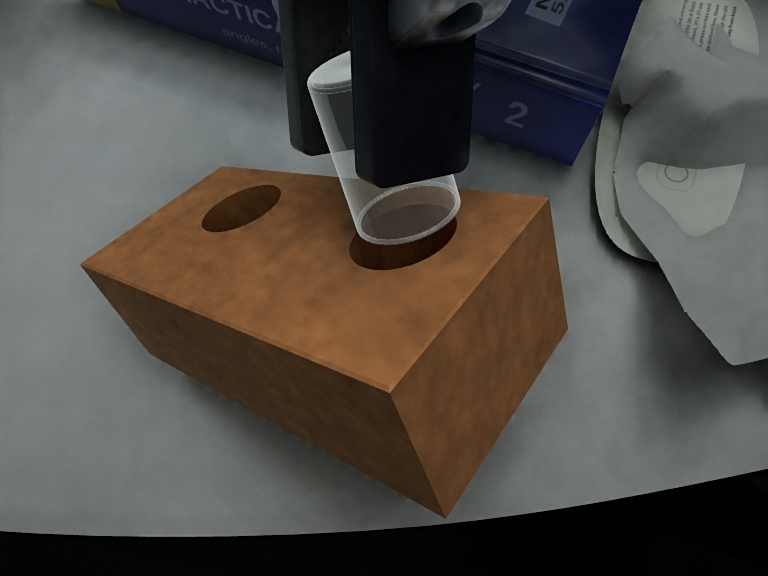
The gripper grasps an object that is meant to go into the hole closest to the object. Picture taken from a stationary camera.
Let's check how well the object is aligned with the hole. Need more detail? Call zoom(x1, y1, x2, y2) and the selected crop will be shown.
zoom(320, 100, 570, 350)
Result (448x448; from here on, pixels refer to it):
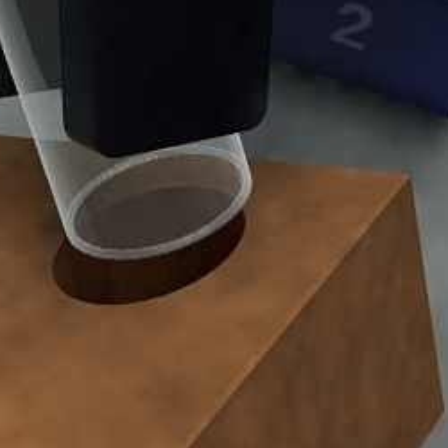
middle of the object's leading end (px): (157, 202)
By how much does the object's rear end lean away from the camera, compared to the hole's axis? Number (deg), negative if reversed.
-0.5
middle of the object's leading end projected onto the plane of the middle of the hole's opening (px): (161, 216)
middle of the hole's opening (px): (146, 241)
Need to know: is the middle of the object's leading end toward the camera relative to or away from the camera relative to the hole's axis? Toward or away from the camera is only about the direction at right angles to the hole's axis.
away
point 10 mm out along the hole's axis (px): (123, 172)
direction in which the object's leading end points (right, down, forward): [0.29, 0.76, 0.59]
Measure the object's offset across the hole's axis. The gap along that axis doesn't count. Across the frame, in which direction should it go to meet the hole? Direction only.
left
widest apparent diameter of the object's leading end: 193 px
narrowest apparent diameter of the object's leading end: 95 px
